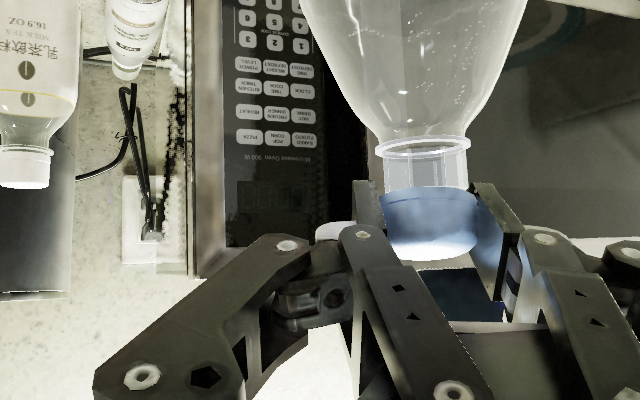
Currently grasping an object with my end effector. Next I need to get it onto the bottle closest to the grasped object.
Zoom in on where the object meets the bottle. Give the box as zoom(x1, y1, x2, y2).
zoom(370, 160, 520, 310)
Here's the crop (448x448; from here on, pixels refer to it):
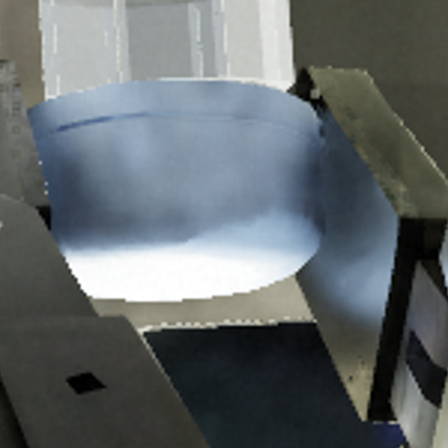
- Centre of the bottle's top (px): (165, 97)
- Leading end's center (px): (158, 127)
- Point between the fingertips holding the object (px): (144, 146)
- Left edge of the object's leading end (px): (6, 134)
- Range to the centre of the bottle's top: 16.6 cm
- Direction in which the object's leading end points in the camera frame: [0.02, -0.95, 0.32]
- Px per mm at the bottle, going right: 9.6
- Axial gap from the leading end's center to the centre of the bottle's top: 3.1 mm
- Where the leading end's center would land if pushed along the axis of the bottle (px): (156, 98)
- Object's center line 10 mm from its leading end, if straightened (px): (164, 220)
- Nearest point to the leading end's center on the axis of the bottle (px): (167, 126)

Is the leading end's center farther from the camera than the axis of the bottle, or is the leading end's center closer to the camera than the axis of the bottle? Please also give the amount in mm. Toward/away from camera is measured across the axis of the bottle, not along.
Unclear from this view: somewhere between 4.0 mm closer and 8.0 mm farther. I'd look again from closer, or from another side.

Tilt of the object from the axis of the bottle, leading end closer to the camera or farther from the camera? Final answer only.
Farther

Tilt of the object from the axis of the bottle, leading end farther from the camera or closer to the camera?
Farther

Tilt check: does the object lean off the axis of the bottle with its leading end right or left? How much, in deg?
0.5 deg right
